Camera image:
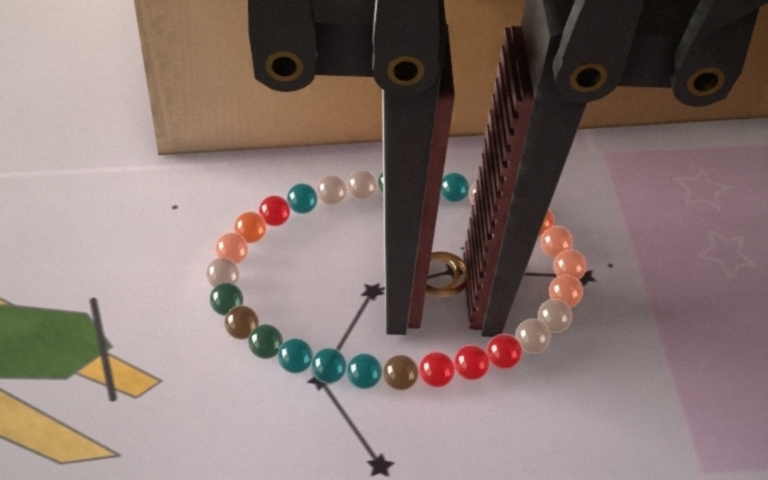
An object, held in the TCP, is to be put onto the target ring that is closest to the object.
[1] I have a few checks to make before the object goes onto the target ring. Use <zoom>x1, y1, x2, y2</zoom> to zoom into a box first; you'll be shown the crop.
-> <zoom>380, 220, 500, 340</zoom>
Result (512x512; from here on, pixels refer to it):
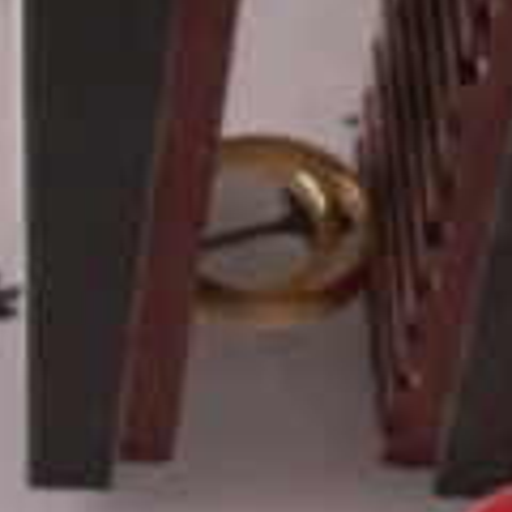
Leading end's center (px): (270, 242)
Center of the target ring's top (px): (223, 212)
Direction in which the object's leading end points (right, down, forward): [-0.06, 0.66, 0.75]
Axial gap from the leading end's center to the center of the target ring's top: 1.6 mm
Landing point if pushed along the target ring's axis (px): (269, 260)
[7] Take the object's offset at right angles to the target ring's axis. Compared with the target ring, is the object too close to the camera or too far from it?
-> Too close
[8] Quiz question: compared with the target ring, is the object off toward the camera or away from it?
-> Toward it
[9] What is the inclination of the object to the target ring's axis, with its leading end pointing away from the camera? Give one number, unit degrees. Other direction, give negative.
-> 0
